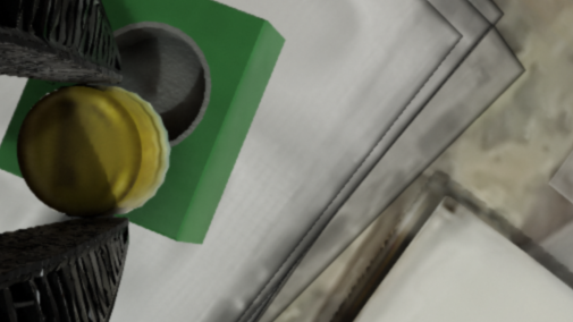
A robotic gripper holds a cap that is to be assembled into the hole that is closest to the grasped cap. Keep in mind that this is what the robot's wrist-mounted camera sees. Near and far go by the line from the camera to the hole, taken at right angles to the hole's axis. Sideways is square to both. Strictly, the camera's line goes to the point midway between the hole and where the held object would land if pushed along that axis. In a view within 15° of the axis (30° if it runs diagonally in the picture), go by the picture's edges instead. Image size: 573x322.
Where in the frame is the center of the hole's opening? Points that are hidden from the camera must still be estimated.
(145, 87)
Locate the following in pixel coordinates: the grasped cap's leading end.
(107, 150)
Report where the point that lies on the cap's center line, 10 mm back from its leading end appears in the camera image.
(86, 151)
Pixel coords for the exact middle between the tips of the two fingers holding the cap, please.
(105, 150)
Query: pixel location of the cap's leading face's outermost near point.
(166, 175)
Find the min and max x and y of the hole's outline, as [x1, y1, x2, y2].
[86, 26, 205, 148]
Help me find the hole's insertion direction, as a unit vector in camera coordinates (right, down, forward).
[0.08, 0.08, 0.99]
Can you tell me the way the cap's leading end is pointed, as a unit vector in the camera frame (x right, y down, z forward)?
[0.08, -0.07, 0.99]
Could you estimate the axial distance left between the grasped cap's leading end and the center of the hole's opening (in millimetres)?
14.6
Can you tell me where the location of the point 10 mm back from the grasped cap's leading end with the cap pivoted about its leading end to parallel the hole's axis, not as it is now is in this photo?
(86, 144)
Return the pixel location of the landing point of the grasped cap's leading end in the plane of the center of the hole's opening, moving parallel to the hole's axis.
(134, 159)
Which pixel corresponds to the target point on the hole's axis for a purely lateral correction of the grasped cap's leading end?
(119, 73)
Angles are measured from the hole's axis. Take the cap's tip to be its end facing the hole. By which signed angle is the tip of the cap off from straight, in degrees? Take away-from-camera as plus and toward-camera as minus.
+4°
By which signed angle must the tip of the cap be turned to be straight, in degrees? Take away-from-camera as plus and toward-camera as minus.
-4°
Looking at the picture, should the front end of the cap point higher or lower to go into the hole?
lower
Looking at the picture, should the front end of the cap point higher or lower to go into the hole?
lower
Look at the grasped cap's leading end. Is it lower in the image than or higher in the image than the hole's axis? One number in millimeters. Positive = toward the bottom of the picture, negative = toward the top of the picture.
16.7
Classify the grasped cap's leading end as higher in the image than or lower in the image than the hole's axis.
lower
